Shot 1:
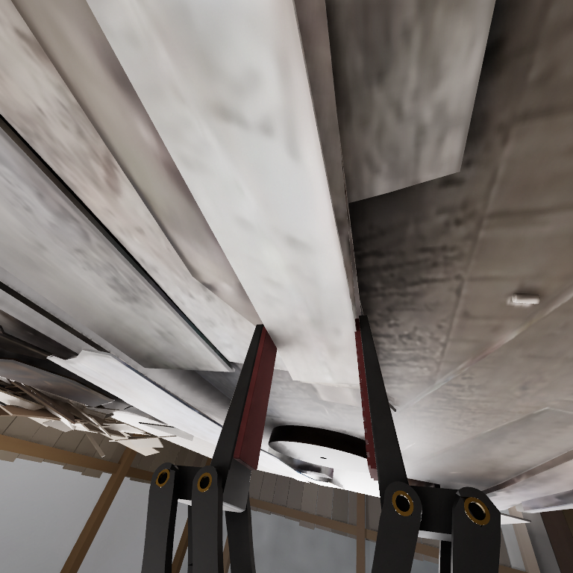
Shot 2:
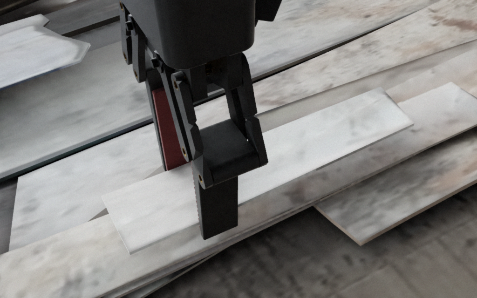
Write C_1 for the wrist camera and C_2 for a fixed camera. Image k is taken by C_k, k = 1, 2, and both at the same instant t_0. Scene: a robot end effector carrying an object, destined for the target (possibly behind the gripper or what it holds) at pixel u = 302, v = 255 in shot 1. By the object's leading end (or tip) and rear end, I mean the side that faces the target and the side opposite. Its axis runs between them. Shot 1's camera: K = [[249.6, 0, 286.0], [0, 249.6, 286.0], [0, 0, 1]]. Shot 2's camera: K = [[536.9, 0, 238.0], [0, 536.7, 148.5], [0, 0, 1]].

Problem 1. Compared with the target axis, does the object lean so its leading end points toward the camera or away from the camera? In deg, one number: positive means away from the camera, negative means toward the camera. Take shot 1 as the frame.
1

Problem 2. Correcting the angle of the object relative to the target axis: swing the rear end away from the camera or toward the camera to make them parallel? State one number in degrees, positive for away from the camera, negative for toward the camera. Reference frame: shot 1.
1

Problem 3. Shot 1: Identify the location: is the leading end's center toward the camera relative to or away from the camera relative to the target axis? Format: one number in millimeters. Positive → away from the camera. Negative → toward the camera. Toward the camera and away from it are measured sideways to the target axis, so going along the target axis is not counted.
-10.0

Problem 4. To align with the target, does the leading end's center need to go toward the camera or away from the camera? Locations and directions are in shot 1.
away

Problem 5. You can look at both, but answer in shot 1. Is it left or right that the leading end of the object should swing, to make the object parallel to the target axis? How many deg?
left, 1 degree

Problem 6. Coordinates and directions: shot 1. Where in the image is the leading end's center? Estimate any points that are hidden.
(286, 269)

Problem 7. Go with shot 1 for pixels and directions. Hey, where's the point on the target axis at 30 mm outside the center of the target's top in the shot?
(292, 298)

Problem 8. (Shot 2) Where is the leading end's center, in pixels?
(274, 158)

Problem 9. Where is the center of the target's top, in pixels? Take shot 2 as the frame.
(263, 189)

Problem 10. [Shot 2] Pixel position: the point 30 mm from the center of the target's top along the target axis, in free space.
(258, 157)

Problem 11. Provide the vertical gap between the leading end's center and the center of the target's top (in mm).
22.2 mm

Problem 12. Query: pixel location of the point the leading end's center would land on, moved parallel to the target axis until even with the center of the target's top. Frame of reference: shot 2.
(277, 181)

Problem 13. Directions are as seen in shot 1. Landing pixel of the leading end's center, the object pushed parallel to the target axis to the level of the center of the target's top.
(295, 239)

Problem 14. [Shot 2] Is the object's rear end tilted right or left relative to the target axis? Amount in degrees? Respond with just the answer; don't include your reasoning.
right, 1 degree
